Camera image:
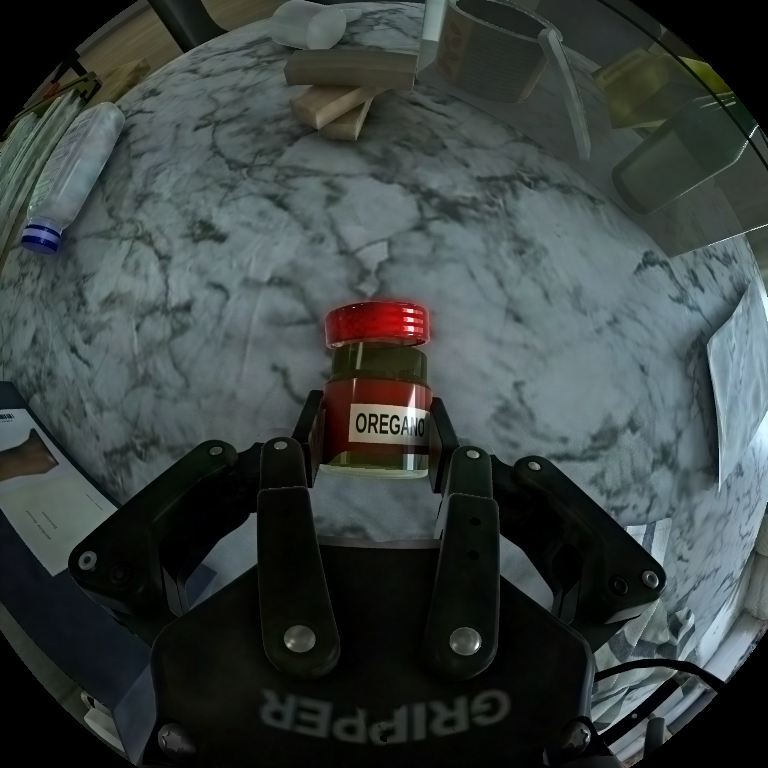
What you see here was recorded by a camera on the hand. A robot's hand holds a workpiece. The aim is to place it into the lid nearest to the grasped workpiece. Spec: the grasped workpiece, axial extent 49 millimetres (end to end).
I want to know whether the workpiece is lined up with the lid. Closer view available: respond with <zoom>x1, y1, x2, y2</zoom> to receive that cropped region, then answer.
<zoom>290, 260, 530, 500</zoom>
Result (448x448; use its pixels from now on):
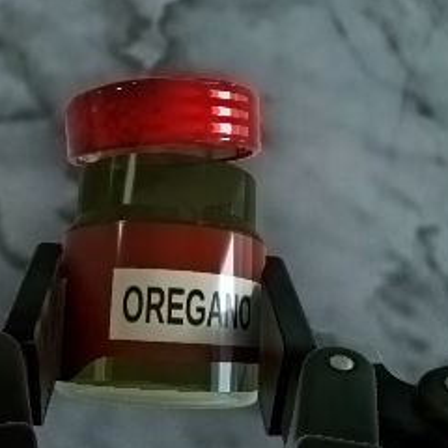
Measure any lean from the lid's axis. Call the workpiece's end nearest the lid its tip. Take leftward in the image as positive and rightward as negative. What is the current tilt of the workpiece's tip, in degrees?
-6°
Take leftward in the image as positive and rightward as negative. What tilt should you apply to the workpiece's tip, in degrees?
6°
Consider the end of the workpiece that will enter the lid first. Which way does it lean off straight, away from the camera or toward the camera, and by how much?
Away from the camera, 13°
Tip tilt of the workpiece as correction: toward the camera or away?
As correction, the tip should be tilted 13° toward the camera.
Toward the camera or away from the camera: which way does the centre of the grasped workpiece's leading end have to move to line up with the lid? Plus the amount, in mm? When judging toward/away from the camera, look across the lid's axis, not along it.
Hard to tell from this view: probably between 3.0 mm toward and 10.0 mm away. A closer look or another angle would help.
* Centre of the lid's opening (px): (164, 157)
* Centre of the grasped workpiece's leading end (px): (167, 183)
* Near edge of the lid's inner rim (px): (163, 143)
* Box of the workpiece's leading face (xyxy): [79, 151, 255, 207]
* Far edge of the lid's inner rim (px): (165, 168)
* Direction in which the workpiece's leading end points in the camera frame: [0.04, -0.97, 0.23]
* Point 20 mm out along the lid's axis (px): (169, 245)
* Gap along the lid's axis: 5.8 mm
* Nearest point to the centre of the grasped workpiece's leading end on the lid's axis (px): (165, 183)
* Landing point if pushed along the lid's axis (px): (166, 158)
